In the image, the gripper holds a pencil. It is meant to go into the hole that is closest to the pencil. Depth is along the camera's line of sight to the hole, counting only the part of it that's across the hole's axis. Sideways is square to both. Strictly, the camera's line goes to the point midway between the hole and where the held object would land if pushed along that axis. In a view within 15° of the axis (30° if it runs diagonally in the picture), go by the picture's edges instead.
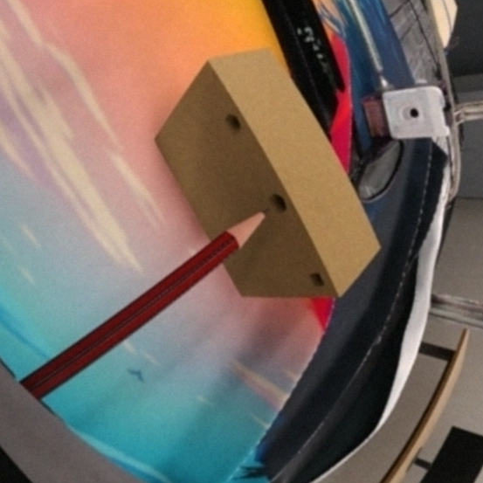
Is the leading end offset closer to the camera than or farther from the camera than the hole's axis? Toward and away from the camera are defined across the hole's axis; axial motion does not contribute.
closer
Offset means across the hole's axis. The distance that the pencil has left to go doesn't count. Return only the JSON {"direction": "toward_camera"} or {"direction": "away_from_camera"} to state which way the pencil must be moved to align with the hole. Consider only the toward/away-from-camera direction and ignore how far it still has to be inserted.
{"direction": "away_from_camera"}
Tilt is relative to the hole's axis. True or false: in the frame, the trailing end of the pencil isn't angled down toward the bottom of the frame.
False
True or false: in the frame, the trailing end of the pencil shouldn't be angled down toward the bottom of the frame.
True
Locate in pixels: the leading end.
[269, 208]
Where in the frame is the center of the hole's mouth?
[277, 203]
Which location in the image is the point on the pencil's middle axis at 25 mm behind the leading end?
[216, 252]
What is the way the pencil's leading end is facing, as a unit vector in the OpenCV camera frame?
[0.73, -0.50, 0.46]
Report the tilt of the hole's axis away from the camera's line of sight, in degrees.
50
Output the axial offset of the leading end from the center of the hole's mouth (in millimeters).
6
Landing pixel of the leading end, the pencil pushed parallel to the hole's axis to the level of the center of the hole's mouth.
[280, 200]
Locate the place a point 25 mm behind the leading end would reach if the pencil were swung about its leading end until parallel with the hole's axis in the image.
[212, 246]
